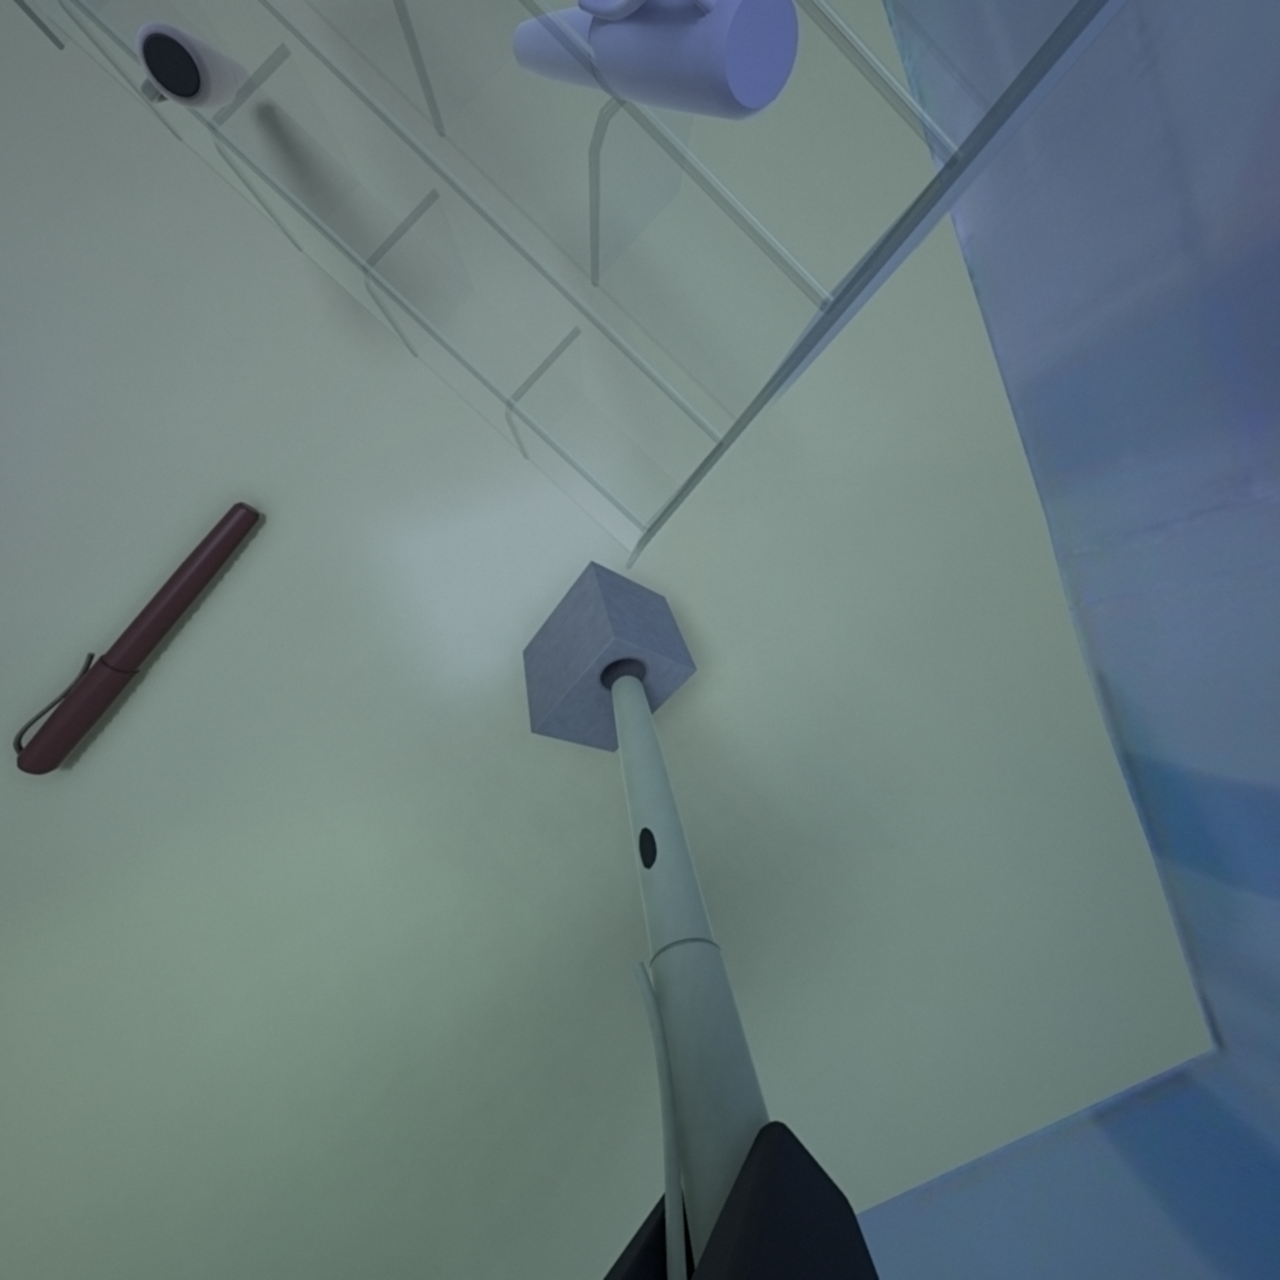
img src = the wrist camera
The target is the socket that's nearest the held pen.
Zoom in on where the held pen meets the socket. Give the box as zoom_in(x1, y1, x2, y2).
zoom_in(500, 630, 690, 820)
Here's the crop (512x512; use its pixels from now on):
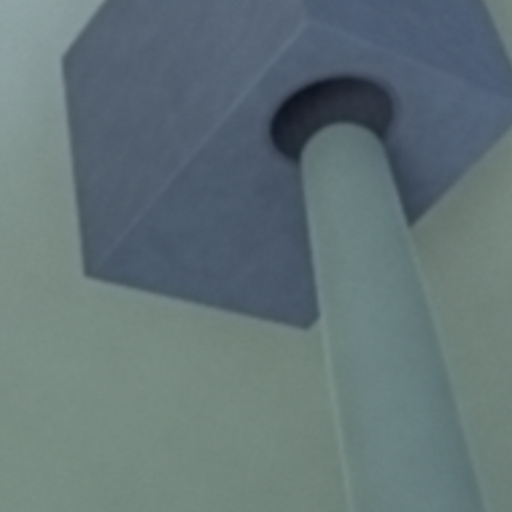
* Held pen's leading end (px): [340, 148]
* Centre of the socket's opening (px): [332, 121]
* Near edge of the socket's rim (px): [320, 79]
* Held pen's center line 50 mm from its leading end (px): [410, 478]
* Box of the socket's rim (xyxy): [269, 75, 394, 165]
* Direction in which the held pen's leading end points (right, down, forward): [-0.15, -0.51, 0.85]
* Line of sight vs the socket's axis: 49 degrees
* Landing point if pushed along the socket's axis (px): [335, 132]
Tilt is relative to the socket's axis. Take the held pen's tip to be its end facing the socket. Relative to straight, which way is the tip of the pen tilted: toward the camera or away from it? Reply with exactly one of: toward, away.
away
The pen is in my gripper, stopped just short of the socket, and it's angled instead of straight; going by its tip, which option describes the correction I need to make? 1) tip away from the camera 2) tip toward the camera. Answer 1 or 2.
2
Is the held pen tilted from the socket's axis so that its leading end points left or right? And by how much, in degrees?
Right, 3 degrees
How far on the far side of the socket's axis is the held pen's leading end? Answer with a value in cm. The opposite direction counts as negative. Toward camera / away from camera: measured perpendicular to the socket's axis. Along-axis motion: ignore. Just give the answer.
0.2
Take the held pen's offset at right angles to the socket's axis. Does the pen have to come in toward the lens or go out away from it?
in
